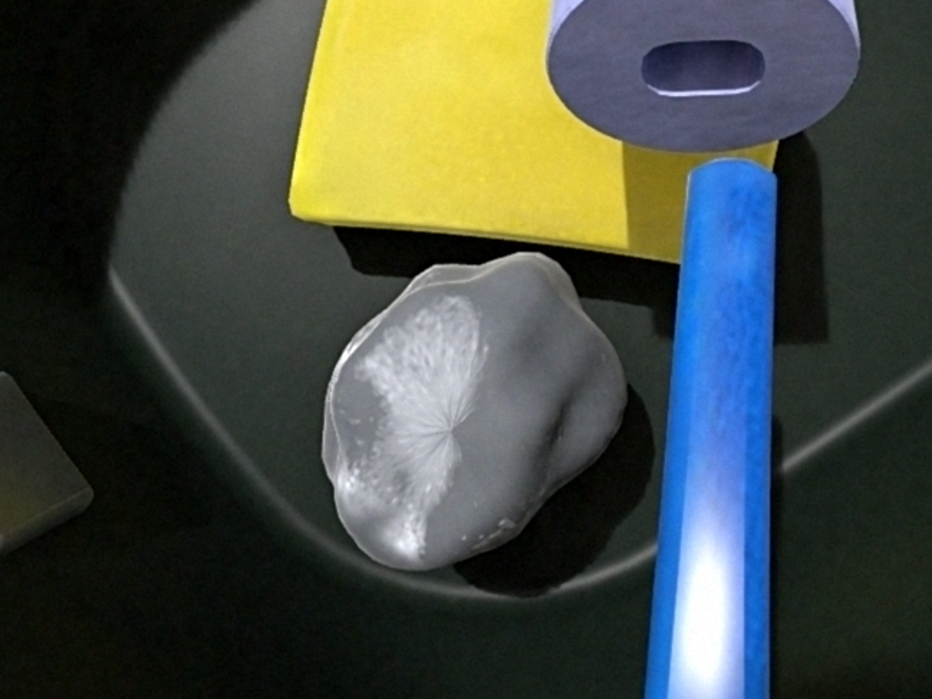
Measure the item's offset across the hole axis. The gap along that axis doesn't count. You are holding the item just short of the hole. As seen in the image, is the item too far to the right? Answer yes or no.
Yes
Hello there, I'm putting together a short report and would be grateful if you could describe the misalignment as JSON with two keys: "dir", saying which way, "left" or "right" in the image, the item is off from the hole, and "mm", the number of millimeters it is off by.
{"dir": "right", "mm": 2.8}
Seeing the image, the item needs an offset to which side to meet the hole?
The left
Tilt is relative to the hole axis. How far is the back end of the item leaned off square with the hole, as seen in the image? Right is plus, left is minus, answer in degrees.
-4°
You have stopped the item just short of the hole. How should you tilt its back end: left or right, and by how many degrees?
Right, 4°
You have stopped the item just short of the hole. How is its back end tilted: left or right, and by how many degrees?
Left, 4°
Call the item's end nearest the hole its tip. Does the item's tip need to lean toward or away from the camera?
It needs to lean away from the camera.
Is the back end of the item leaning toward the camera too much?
No
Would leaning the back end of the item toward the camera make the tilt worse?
No
